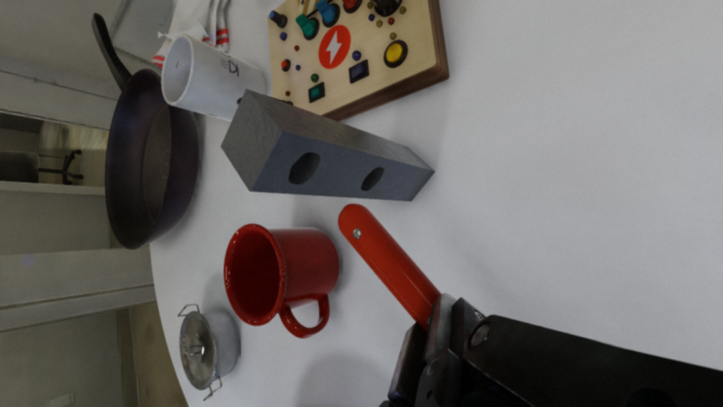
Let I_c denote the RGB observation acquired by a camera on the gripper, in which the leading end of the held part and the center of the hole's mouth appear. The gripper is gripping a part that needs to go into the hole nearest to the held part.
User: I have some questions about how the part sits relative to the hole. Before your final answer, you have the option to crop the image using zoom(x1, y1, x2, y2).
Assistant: zoom(230, 110, 470, 350)
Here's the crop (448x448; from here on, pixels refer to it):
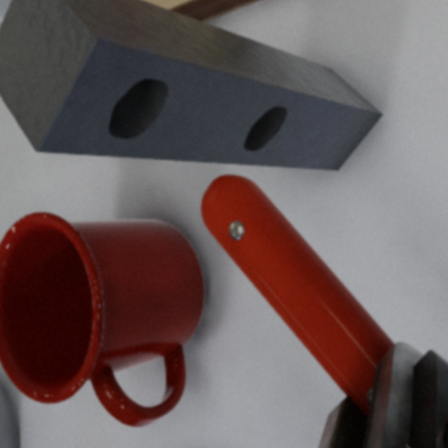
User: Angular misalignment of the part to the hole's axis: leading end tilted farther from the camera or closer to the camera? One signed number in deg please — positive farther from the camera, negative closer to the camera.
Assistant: 1
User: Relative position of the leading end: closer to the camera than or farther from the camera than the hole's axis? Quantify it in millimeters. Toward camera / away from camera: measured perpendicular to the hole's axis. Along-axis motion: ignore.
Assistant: farther, 12.4 mm
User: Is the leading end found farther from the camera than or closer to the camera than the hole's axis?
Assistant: farther
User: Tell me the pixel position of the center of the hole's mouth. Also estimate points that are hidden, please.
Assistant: (138, 109)
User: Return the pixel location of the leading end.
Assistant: (213, 184)
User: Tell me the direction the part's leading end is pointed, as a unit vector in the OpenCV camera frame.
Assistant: [-0.60, -0.65, 0.47]
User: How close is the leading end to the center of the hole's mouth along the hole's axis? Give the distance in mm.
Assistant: 26.2 mm
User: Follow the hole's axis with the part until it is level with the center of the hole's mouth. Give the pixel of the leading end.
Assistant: (163, 125)
